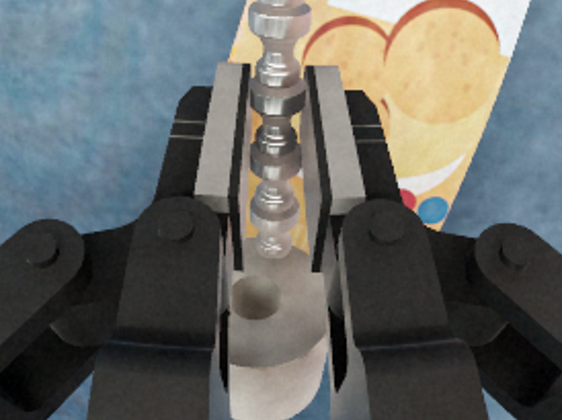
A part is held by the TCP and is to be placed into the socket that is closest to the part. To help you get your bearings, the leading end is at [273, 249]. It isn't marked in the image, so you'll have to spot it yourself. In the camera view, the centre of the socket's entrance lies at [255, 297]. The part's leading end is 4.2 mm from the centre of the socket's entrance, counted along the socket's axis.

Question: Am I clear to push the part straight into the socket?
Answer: No. Swing the part's rear end 5° nearer to the camera, pivoting on its leading end. Shift the part 5 mm to the left and 12 mm nearer to the camera. Then slide it straight in.
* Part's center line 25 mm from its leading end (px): [275, 175]
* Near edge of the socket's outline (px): [255, 320]
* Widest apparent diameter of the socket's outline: 54 px
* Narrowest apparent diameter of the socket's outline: 44 px
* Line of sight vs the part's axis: 42°
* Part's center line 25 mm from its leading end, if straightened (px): [274, 182]
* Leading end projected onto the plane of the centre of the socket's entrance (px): [273, 258]
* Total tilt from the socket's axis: 5°
